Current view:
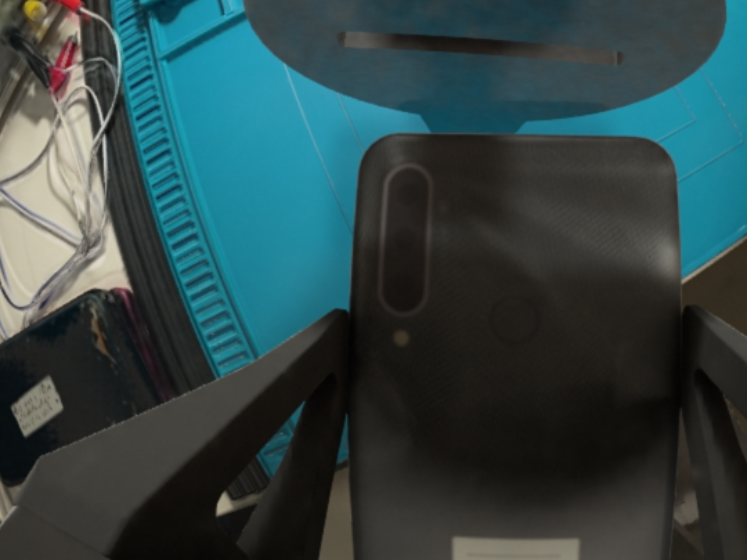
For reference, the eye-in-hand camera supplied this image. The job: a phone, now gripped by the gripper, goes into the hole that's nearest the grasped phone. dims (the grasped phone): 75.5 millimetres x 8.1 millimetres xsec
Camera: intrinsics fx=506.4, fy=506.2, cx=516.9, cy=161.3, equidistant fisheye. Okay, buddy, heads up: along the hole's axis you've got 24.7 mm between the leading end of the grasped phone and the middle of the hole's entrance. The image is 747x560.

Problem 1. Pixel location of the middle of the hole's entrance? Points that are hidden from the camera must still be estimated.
(481, 46)

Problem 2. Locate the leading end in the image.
(518, 136)

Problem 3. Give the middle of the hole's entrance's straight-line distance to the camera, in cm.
13.2 cm

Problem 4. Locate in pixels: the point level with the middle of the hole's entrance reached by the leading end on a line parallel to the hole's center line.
(520, 43)

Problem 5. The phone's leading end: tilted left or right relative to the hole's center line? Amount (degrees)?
1° left

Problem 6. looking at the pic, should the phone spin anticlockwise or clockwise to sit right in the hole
clockwise

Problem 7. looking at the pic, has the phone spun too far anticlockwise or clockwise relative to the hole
anticlockwise

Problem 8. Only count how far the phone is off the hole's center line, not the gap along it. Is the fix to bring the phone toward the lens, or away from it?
Away from the lens, 2.8 mm.

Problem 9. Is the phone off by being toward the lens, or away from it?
Toward the lens, 2.8 mm.

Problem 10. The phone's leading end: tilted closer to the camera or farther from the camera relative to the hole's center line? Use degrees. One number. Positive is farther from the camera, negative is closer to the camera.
1

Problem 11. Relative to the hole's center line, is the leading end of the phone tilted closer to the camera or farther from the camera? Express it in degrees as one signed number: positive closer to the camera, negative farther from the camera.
-1

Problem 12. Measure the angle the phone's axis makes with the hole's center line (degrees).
1
